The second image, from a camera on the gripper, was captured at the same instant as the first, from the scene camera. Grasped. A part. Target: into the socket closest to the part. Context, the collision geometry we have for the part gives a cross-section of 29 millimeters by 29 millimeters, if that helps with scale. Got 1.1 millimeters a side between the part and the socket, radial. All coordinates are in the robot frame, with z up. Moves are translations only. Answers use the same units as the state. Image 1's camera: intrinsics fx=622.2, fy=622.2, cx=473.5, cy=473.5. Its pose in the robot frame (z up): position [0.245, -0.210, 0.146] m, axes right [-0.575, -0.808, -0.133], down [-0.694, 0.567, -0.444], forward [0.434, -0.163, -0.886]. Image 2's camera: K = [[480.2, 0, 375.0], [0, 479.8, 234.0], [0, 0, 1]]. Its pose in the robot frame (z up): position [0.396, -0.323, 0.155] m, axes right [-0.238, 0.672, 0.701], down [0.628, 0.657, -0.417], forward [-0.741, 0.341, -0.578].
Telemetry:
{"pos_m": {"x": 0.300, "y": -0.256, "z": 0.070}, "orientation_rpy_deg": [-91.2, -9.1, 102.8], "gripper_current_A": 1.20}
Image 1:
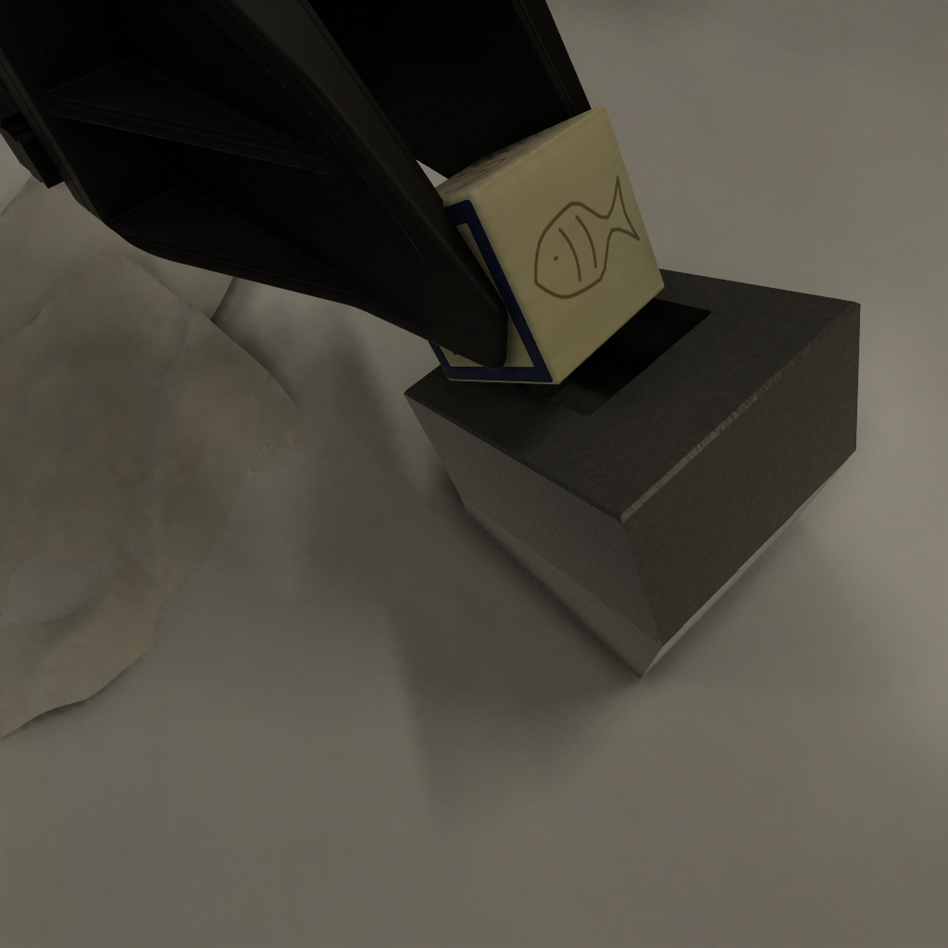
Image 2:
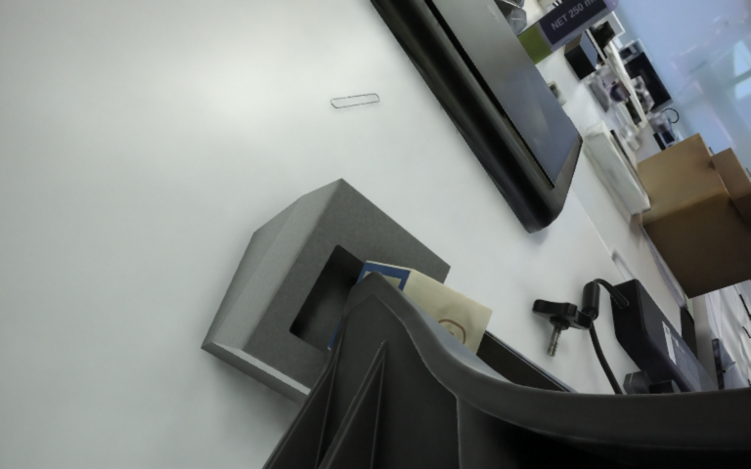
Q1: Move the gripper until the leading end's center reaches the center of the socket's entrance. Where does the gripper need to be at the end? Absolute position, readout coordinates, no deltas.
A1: {"x": 0.299, "y": -0.264, "z": 0.063}
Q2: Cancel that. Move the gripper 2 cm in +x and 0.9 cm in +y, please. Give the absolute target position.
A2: {"x": 0.320, "y": -0.247, "z": 0.070}
